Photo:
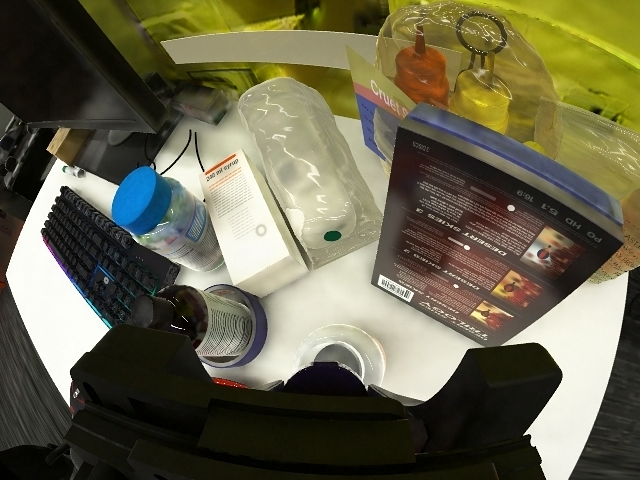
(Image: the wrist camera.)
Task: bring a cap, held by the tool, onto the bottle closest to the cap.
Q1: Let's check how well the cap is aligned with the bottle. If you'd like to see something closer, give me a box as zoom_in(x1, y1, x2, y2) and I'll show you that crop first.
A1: zoom_in(240, 320, 400, 480)
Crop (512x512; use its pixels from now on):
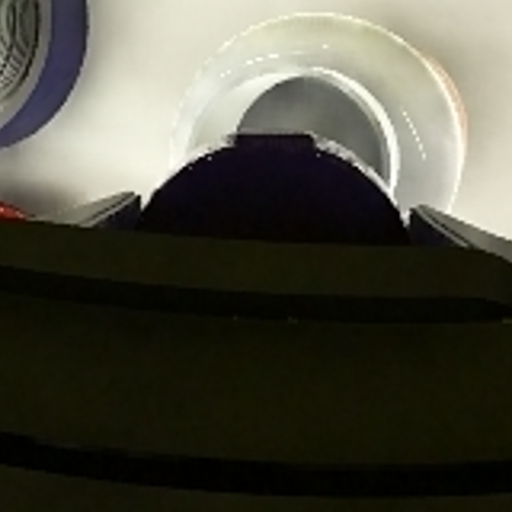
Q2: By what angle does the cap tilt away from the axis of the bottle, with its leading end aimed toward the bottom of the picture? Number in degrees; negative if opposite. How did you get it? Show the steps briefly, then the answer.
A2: Leading end at (271, 257)
10 mm back along its center line: (270, 272)
If it were straight, that would be at (257, 268)
The difference has a component of 4.6 px toward the bottom of the picture
At about 5.75 px/mm, that's 4.6 / 5.75 = 0.8 mm
Its tail end leans asin(0.8 / 10) = 5° that way, so its leading end points toward the top of the picture
=> -5
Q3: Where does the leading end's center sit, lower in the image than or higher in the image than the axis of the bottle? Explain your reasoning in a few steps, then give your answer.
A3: Leading end at (271, 257), bottle at (285, 166)
Gap along the axis ≈ 13.8 mm
Pushed straight on, it lands at (287, 245)
Its miss has a component of 78.4 px toward the bottom of the picture
Scale that way ≈ 5.13 px/mm
Offset = 78.4 / 5.13 = 15.3 mm
=> Lower
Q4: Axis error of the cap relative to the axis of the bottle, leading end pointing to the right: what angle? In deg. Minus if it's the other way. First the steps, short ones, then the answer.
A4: Leading end at (271, 257)
10 mm back along its center line: (270, 272)
If it were straight, that would be at (257, 268)
The difference has a component of 12.2 px to the right
At about 6.01 px/mm, that's 12.2 / 6.01 = 2.0 mm
Its tail end leans asin(2.0 / 10) = 12° that way, so its leading end points to the left
=> -12
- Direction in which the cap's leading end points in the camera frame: [0.03, 0.27, 0.96]
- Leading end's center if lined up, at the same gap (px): (269, 173)
